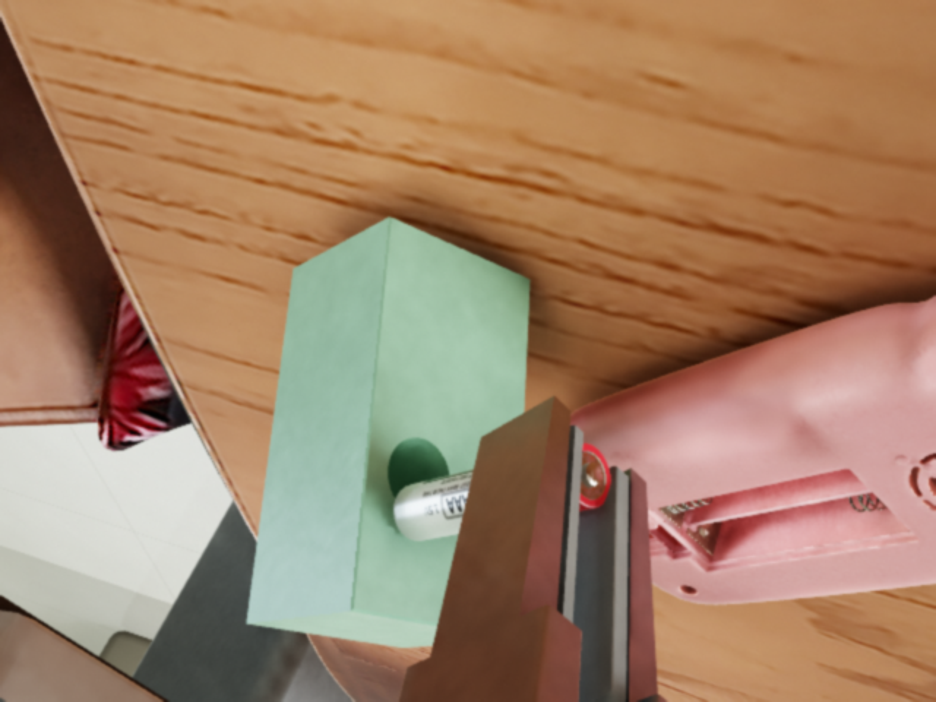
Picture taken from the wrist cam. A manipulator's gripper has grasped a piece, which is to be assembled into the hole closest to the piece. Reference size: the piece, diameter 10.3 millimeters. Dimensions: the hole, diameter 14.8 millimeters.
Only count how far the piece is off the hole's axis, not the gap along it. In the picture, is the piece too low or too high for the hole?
It's too low in the picture.

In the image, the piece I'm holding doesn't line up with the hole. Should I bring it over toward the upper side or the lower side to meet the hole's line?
upper

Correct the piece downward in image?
No

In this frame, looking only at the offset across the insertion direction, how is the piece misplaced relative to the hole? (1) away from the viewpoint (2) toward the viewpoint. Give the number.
2

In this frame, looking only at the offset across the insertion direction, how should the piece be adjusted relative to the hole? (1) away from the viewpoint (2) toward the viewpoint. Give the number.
1
